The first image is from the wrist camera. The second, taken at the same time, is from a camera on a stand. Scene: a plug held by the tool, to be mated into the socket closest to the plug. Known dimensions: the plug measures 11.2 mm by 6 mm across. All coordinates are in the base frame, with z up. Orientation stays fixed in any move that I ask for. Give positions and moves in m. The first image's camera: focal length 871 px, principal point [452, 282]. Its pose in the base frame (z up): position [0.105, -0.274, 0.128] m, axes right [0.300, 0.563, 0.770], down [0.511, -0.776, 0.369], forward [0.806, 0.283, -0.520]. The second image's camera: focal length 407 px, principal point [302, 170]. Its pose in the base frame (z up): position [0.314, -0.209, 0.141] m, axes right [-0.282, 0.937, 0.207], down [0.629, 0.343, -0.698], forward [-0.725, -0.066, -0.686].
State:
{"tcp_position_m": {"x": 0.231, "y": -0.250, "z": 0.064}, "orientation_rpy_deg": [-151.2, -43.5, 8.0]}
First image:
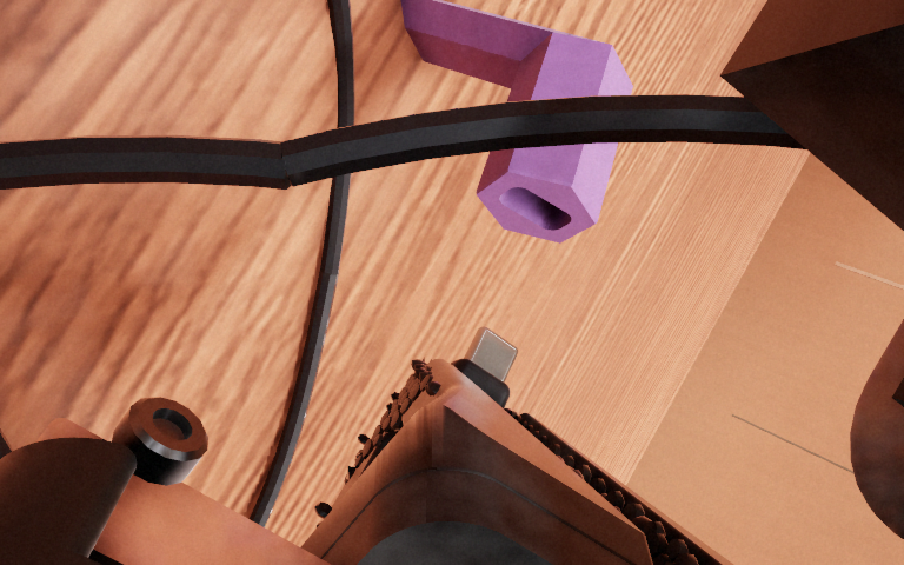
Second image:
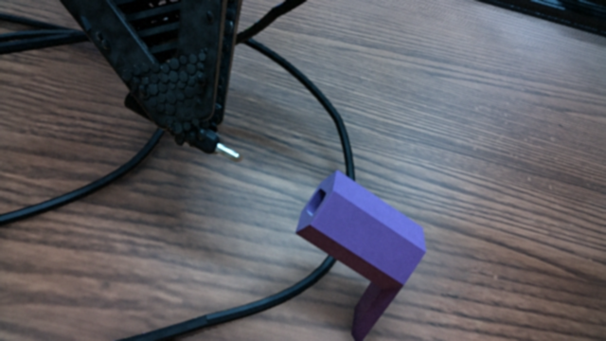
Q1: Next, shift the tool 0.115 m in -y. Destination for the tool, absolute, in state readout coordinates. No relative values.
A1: {"x": 0.231, "y": -0.365, "z": 0.064}
